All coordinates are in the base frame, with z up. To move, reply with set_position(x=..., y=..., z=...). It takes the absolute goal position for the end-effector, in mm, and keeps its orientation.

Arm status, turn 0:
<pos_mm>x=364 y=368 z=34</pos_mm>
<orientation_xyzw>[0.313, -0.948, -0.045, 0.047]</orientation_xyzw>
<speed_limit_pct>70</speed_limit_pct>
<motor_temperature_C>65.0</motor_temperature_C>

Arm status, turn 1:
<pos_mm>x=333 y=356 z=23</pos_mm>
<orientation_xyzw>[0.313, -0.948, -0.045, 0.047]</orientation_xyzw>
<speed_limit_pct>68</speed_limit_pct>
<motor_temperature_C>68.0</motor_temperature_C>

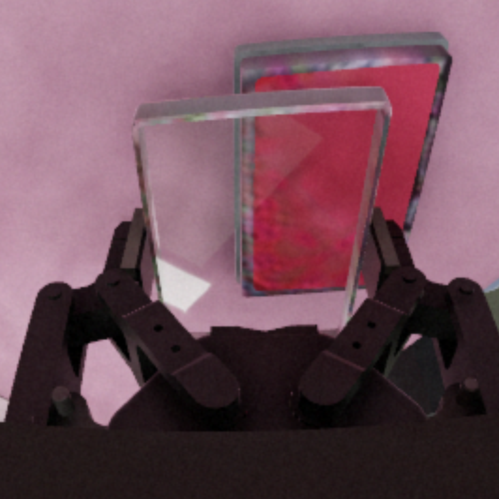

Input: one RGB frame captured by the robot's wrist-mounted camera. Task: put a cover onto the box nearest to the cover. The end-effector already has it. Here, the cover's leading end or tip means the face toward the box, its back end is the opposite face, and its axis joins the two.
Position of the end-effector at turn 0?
x=364 y=368 z=34
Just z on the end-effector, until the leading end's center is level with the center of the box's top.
set_position(x=333, y=356, z=7)
